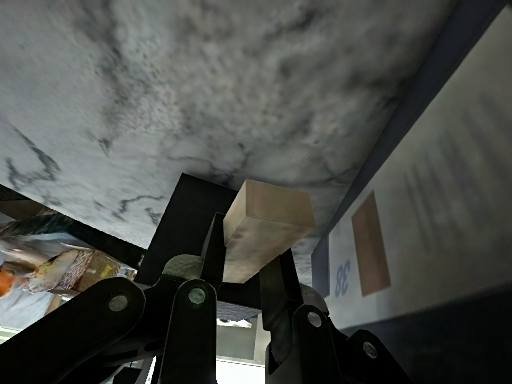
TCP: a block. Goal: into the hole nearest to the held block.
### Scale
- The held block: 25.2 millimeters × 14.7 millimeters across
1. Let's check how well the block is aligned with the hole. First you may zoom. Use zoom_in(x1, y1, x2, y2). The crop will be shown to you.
zoom_in(140, 160, 300, 320)
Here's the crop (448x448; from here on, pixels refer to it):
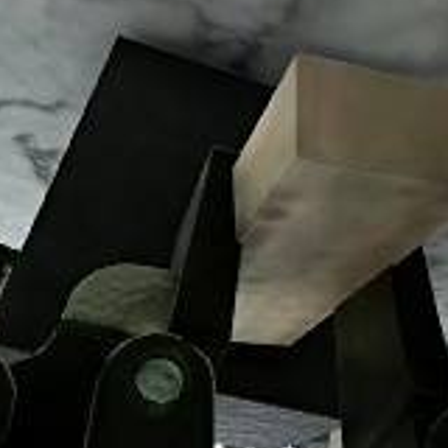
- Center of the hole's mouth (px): (227, 314)
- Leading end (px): (233, 305)
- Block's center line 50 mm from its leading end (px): (319, 207)
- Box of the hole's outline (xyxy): [151, 259, 294, 371]
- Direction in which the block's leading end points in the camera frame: [-0.37, 0.56, 0.74]
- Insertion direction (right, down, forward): [-0.37, 0.55, 0.75]
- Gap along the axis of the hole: 5 mm
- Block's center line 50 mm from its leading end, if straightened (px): (320, 208)
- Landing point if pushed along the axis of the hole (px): (227, 312)
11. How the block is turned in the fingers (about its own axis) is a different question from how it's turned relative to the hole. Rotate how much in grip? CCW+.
-8°
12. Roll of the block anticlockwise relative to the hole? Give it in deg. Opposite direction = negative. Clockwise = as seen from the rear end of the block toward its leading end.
+9
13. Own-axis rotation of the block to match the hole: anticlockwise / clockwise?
Clockwise
